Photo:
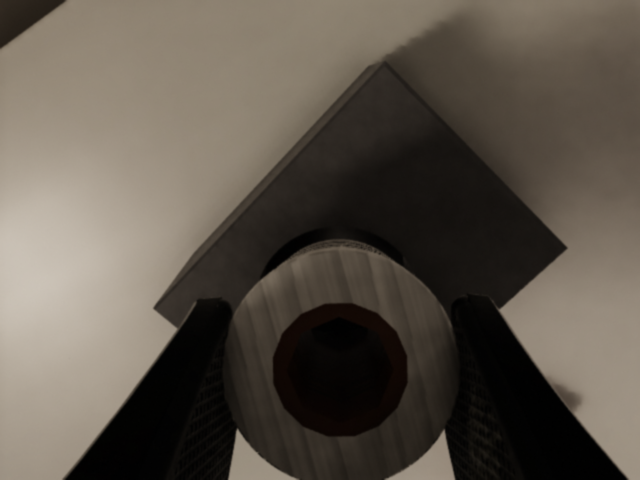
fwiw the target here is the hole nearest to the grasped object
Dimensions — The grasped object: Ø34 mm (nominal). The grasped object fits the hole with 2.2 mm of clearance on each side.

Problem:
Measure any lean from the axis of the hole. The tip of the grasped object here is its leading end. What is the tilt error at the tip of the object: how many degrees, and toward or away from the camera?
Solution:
13.6° away from the camera
